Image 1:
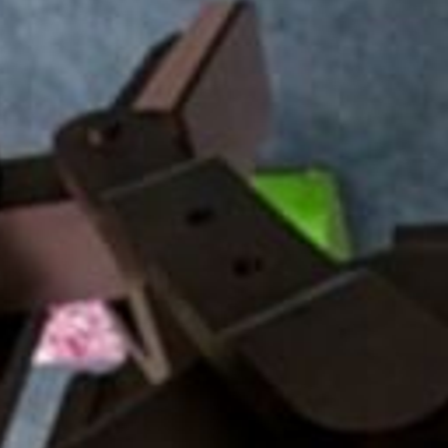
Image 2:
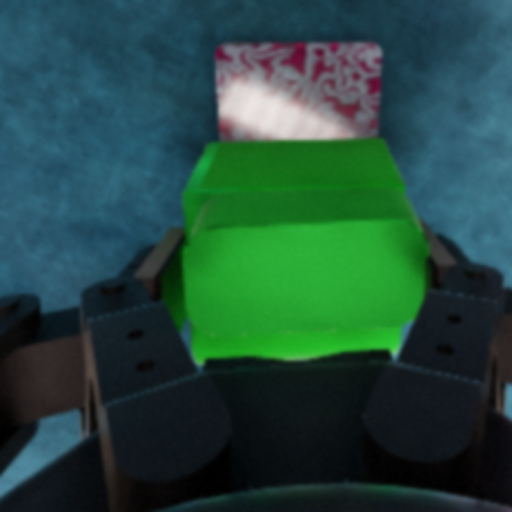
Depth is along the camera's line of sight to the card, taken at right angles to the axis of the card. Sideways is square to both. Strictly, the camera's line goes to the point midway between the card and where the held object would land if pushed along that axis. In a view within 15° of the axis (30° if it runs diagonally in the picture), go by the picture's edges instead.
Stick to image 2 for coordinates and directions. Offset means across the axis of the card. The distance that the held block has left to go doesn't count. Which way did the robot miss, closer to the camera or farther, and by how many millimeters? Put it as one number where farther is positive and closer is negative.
+20.4 mm

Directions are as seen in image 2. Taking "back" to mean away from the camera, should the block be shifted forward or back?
forward

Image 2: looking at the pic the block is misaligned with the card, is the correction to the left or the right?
to the right

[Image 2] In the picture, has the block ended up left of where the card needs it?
Yes

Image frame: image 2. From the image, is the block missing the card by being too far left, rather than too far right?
Yes

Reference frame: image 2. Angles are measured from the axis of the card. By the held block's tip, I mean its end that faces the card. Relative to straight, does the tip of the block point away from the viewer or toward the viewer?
away
